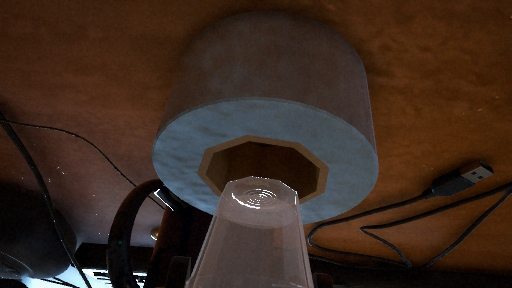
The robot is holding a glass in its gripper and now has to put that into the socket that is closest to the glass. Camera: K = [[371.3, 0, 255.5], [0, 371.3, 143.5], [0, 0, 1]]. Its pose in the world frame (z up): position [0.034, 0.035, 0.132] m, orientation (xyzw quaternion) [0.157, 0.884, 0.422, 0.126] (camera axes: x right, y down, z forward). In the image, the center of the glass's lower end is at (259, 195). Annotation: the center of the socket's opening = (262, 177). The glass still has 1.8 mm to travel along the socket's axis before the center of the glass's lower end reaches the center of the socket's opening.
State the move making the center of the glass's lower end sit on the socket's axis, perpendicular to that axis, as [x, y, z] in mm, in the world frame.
[-5.4, -10.5, 0.0]
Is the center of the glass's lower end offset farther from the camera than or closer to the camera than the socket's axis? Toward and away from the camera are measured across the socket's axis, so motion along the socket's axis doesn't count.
farther
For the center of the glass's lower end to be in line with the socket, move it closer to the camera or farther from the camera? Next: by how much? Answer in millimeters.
closer, 12 mm
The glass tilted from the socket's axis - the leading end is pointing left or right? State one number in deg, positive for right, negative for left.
-0.4
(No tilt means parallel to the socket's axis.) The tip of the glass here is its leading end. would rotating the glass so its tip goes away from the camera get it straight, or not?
yes
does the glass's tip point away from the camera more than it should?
no
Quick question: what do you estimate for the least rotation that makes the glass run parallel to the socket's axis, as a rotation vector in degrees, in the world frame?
[2, -1, 0]
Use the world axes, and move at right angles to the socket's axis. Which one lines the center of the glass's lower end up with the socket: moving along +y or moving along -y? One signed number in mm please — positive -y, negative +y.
11
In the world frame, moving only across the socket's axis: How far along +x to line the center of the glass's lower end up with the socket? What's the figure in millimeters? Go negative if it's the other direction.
-5
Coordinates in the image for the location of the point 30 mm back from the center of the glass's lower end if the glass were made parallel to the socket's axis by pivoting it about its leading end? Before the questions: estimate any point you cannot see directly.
(253, 263)
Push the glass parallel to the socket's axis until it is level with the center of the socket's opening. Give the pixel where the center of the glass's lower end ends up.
(260, 191)
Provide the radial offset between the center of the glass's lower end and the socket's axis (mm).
12 mm
